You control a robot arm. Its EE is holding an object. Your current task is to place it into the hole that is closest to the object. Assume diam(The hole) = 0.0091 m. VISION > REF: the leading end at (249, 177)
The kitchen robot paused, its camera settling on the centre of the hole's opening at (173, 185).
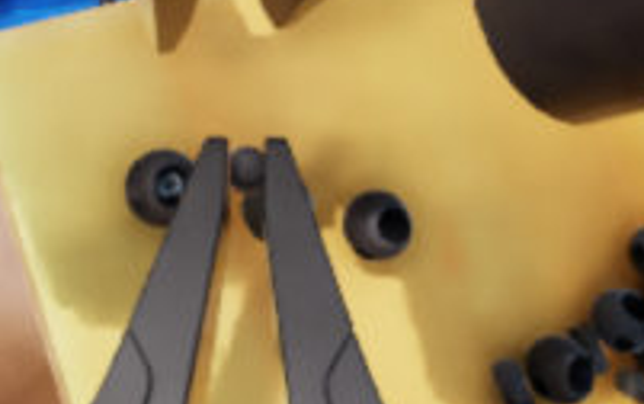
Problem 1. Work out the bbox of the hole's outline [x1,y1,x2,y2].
[153, 164, 192, 207]
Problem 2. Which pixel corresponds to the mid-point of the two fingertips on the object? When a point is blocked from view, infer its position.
(243, 146)
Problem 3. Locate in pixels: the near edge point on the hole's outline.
(153, 189)
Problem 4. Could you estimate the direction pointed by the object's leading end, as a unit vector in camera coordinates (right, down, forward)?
[0.02, 0.36, 0.93]
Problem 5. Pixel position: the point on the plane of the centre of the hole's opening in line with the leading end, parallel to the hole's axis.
(210, 184)
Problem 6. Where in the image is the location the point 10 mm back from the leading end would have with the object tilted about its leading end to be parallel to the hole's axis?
(270, 174)
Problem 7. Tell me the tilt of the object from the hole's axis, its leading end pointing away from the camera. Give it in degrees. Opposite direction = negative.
23
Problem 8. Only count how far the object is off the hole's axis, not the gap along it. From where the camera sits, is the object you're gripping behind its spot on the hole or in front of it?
Behind
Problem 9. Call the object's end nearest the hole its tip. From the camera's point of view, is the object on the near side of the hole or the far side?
The far side.
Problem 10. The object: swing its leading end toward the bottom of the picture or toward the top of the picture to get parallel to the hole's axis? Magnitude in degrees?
10 degrees up
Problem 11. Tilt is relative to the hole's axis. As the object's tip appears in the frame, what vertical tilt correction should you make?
Tip tilted up
